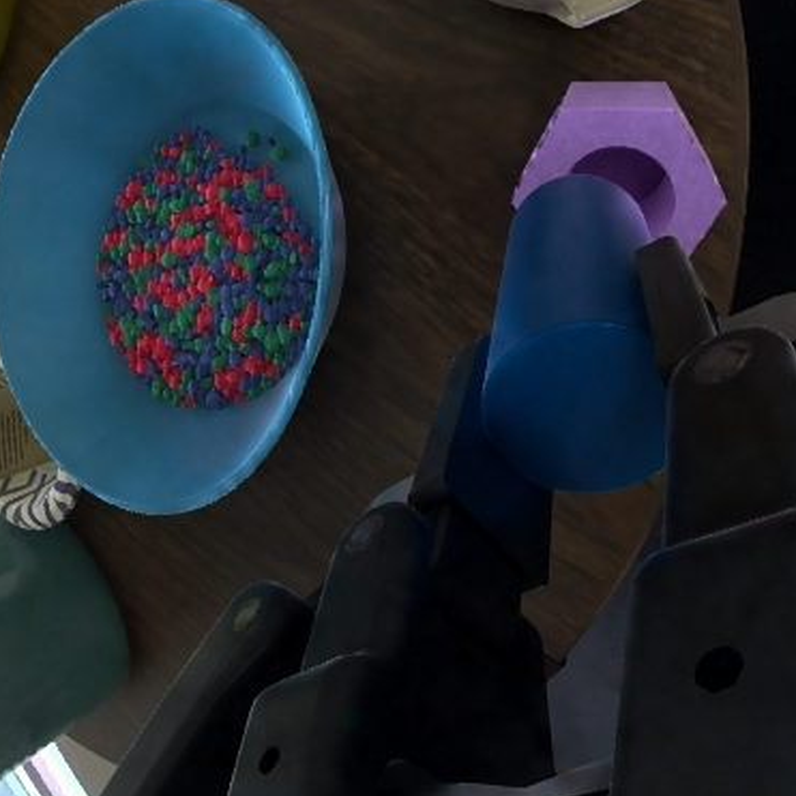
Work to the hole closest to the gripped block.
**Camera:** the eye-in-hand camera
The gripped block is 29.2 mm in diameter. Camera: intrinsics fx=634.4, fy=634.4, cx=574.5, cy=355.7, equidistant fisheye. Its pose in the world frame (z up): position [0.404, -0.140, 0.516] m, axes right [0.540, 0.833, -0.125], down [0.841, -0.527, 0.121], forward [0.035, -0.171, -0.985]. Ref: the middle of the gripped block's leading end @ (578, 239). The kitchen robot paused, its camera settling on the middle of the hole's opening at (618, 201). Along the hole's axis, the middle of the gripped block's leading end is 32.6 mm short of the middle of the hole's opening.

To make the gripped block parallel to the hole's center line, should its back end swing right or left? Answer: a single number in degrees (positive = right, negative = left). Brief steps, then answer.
Leading end at (578, 239)
50 mm back along its center line: (588, 375)
If it were straight, that would be at (555, 380)
The difference has a component of 32.3 px right
At about 6.94 px/mm, that's 32.3 / 6.94 = 4.7 mm
Its back end leans asin(4.7 / 50) = 5° that way, so its leading end points left
Answer: -5
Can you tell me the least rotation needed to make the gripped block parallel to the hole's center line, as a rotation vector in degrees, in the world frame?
[4, -2, -3]
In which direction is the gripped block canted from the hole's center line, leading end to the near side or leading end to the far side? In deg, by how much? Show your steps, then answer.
Leading end at (578, 239)
50 mm back along its center line: (588, 375)
If it were straight, that would be at (555, 380)
The difference has a component of 6.7 px to the near side
At about 5.57 px/mm, that's 6.7 / 5.57 = 1.2 mm
Its back end leans asin(1.2 / 50) = 1° that way, so its leading end points to the far side
Answer: 1° to the far side
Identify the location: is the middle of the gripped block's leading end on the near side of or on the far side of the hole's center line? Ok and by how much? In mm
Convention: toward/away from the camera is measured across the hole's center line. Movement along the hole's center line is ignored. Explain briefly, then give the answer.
Leading end at (578, 239), hole at (618, 201)
Gap along the axis ≈ 32.6 mm
Pushed straight in, it lands at (586, 188)
Its miss has a component of 9.6 px to the near side
Scale that way ≈ 3.6 px/mm
Offset = 9.6 / 3.6 = 2.7 mm
Answer: 2.7 mm to the near side
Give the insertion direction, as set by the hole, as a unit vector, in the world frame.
[-0.41, 0.22, -0.89]
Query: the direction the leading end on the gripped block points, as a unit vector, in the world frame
[-0.45, 0.13, -0.88]
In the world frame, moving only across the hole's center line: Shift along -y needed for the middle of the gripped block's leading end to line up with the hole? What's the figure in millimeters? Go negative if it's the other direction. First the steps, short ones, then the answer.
Move right ≈ 8.3 mm, along [0.62, 0.78, -0.09]
Move to the far side ≈ 2.7 mm, along [0.67, -0.59, -0.45]
y: 8.3 × 0.78 + 2.7 × -0.59 = 4.9 mm
Answer: -4.9
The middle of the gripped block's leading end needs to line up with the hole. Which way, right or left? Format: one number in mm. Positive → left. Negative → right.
-8.3
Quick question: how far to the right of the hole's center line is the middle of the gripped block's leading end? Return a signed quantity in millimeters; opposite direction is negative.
-8.3
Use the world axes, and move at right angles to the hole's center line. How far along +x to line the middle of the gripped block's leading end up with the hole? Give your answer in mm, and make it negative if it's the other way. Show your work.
Move right ≈ 8.3 mm, along [0.62, 0.78, -0.09]
Move to the far side ≈ 2.7 mm, along [0.67, -0.59, -0.45]
x: 8.3 × 0.62 + 2.7 × 0.67 = 7.0 mm
Answer: +7.0
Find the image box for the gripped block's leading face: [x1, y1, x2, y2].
[509, 173, 646, 299]
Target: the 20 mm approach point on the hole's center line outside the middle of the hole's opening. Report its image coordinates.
(617, 231)
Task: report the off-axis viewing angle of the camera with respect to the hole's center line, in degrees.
20
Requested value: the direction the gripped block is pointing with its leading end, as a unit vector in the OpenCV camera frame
[-0.02, -0.55, 0.83]
